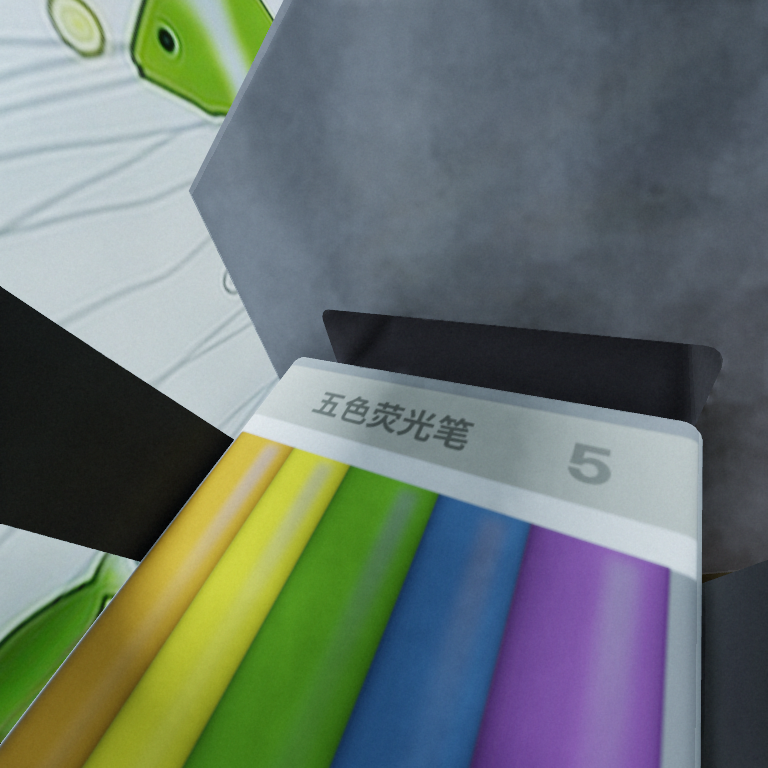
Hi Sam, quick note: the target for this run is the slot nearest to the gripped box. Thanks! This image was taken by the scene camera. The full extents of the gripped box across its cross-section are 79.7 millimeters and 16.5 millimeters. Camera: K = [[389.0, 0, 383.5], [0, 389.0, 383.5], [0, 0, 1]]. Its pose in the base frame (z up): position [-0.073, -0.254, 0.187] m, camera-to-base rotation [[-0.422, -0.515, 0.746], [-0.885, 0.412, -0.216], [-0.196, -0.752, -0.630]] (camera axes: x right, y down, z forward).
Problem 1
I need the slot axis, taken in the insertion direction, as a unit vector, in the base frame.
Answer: [0.60, -0.80, 0.00]

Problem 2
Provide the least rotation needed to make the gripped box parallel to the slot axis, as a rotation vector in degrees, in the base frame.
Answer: [7, 5, 0]

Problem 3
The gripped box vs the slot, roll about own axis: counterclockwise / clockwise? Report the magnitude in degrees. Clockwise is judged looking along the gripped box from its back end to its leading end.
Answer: 1 degree counterclockwise

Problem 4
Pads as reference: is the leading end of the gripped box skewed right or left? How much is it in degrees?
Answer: 1 degree right

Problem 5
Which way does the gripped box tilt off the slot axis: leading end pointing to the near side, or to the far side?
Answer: Near side

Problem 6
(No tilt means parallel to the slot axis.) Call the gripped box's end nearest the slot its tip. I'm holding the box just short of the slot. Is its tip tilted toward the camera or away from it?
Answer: Toward the camera.

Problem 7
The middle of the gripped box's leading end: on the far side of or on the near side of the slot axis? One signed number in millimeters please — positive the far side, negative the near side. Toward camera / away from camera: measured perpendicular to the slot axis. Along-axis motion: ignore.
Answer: -0.6
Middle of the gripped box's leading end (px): [456, 401]
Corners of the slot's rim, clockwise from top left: [318, 308], [730, 347], [689, 437], [340, 372]
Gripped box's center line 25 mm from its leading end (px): [409, 509]
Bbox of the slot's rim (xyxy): [318, 308, 730, 437]
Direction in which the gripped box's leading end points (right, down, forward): [0.43, -0.74, 0.52]
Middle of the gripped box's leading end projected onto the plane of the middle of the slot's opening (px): [476, 361]
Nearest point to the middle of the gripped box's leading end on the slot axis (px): [457, 404]
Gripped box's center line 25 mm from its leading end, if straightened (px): [406, 499]
